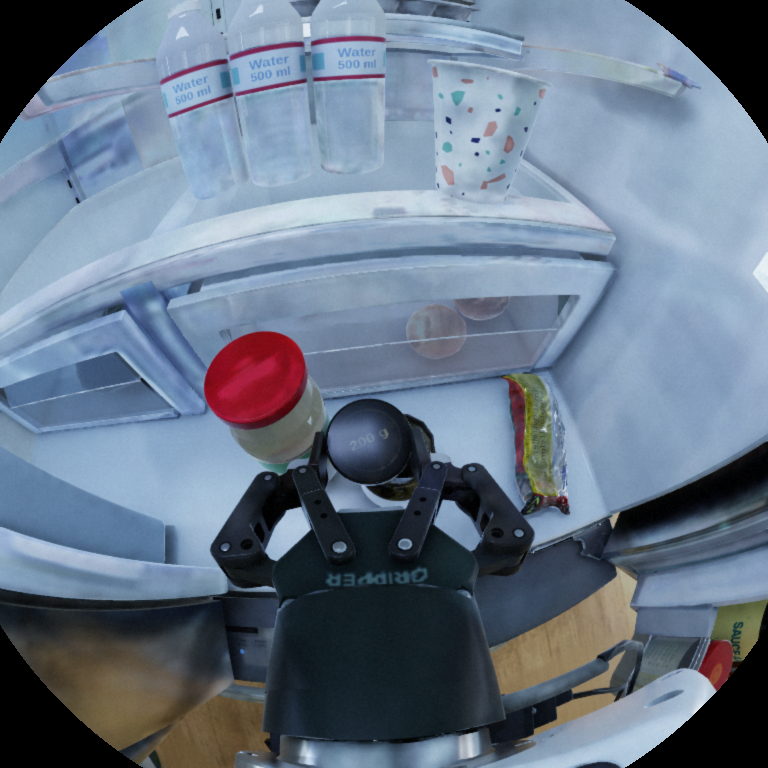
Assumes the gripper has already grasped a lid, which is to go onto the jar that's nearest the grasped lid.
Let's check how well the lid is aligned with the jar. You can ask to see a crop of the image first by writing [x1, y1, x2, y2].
[210, 360, 440, 590]
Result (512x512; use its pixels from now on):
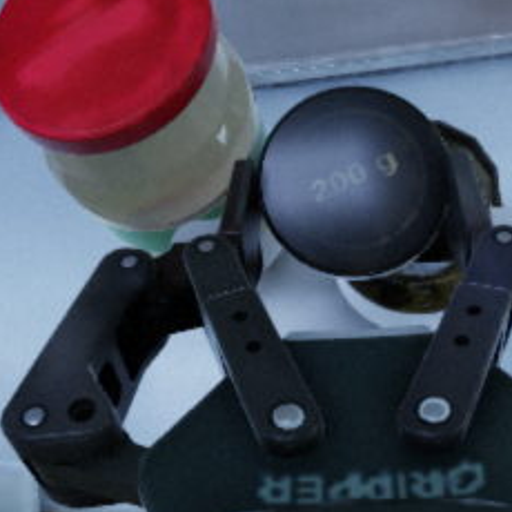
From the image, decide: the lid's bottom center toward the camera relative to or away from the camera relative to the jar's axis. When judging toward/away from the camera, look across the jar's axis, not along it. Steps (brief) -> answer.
Bottom at [355, 185], jar at [423, 188]
Gap along the axis ≈ 15.1 mm
Pushed straight on, it lands at [356, 201]
Its miss has a component of 16.1 px toward the camera
Scale that way ≈ 2.82 px/mm
Offset = 16.1 / 2.82 = 5.7 mm
=> Toward
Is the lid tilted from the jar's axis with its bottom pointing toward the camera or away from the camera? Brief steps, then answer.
Bottom at [355, 185]
10 mm back along its center line: [354, 179]
If it were straight, that would be at [354, 173]
The difference has a component of 5.4 px toward the camera
At about 3.13 px/mm, that's 5.4 / 3.13 = 1.7 mm
Its rear end leans asin(1.7 / 10) = 10° that way, so its bottom points away from the camera
=> Away
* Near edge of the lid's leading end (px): [349, 280]
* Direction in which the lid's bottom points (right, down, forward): [-0.02, 0.37, 0.93]
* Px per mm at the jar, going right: 3.0
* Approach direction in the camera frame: [-0.01, 0.53, 0.85]
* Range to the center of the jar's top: 23.2 cm
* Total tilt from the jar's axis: 10 degrees
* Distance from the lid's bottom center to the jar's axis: 22.7 mm
